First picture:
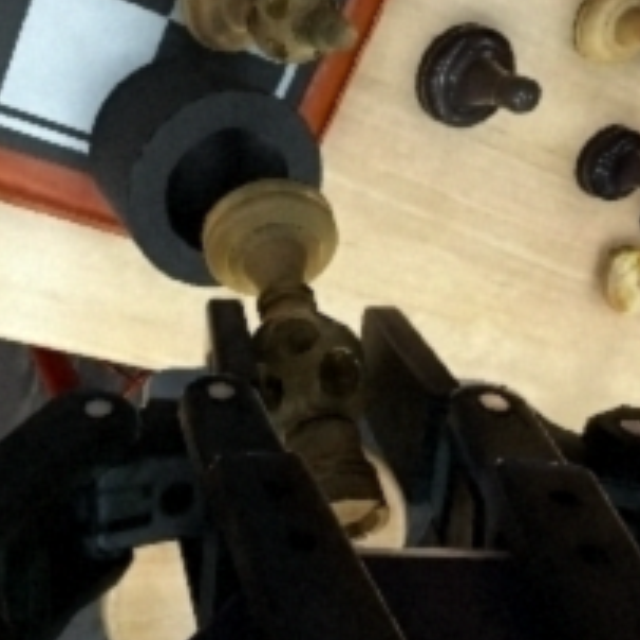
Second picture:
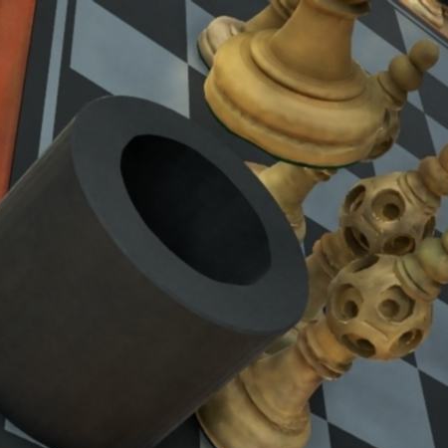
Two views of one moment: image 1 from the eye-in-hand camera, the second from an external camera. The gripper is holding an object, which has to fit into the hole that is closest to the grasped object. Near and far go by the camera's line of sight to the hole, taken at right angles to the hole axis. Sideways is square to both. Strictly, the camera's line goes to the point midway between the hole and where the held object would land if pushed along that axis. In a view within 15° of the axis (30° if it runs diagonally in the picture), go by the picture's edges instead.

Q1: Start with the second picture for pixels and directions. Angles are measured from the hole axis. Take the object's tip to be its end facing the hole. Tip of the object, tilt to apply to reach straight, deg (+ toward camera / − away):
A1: 7°

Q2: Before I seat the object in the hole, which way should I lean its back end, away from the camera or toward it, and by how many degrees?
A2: Away from the camera, by 7 degrees.

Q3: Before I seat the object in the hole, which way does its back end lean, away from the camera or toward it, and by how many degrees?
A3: Toward the camera, by 7 degrees.

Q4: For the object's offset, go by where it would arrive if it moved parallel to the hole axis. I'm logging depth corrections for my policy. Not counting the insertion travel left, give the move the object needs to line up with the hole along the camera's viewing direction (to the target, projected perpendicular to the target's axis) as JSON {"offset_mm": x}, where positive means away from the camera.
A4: {"offset_mm": -1}

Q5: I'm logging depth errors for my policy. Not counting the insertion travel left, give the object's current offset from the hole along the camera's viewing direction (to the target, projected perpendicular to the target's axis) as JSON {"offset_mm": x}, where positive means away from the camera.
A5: {"offset_mm": 1}

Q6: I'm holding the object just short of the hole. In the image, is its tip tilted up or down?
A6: Down

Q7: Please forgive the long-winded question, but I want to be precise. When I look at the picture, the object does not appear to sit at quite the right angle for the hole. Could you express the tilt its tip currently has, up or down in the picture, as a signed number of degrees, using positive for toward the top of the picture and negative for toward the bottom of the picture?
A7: -22°
